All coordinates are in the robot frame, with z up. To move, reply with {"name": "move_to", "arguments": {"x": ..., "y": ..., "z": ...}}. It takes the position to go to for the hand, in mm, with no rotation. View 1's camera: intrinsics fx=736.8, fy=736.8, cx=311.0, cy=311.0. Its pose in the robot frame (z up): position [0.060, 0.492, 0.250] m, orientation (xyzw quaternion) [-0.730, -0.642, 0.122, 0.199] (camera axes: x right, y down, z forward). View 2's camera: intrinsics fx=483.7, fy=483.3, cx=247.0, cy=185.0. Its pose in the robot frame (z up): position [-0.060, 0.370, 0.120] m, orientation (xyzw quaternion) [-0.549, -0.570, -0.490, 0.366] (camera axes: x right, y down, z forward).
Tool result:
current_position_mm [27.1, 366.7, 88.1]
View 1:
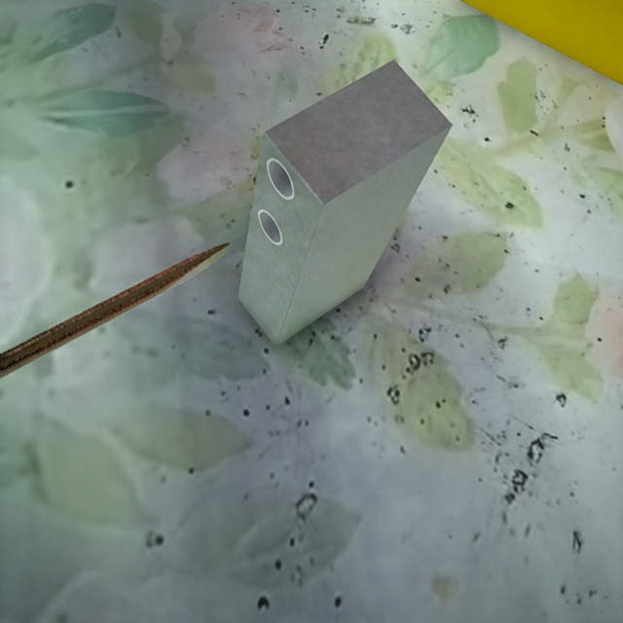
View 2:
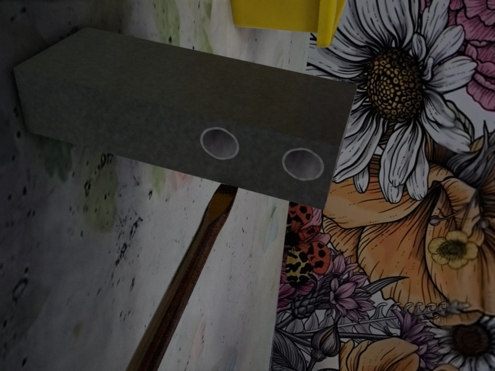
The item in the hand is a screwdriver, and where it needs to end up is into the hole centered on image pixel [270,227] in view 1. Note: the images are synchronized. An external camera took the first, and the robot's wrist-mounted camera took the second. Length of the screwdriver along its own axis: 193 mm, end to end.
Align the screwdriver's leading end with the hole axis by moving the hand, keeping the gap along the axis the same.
{"name": "move_to", "arguments": {"x": 24.5, "y": 365.2, "z": 79.4}}

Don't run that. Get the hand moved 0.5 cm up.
{"name": "move_to", "arguments": {"x": 27.1, "y": 366.7, "z": 93.1}}
